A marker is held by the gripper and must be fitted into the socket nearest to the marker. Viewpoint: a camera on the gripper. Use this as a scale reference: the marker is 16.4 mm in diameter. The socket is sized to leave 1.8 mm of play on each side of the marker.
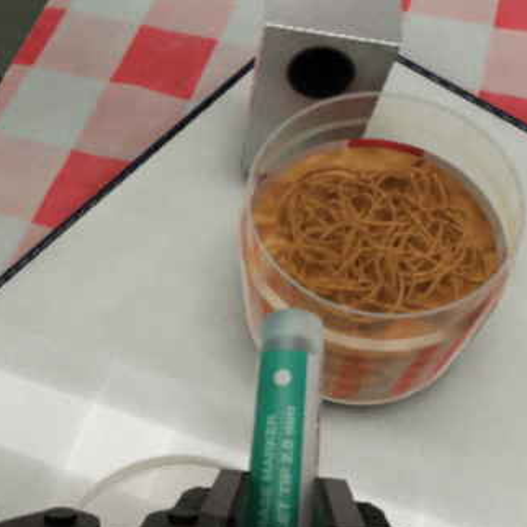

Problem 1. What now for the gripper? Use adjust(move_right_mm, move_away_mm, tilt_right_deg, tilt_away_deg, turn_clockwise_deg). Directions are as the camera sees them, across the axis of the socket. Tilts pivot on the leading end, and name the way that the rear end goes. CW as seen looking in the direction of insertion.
adjust(2.6, 4.1, 0, -1, 0)

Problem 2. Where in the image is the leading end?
(293, 318)

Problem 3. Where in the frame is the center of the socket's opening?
(320, 74)

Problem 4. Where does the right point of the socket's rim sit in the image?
(351, 75)

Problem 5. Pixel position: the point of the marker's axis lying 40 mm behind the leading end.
(282, 474)

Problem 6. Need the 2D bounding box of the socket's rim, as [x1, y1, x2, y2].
[290, 49, 351, 96]

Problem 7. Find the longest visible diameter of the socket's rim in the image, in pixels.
62 px

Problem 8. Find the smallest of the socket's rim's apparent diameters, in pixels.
47 px

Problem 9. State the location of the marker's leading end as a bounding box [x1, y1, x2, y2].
[264, 305, 323, 330]

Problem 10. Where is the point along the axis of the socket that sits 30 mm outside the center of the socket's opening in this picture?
(315, 145)

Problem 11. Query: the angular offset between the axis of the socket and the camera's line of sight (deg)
43°

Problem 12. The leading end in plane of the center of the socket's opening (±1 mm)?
no

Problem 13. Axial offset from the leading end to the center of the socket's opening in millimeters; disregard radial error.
91.0 mm

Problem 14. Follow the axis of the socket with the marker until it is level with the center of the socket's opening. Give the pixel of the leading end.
(313, 63)
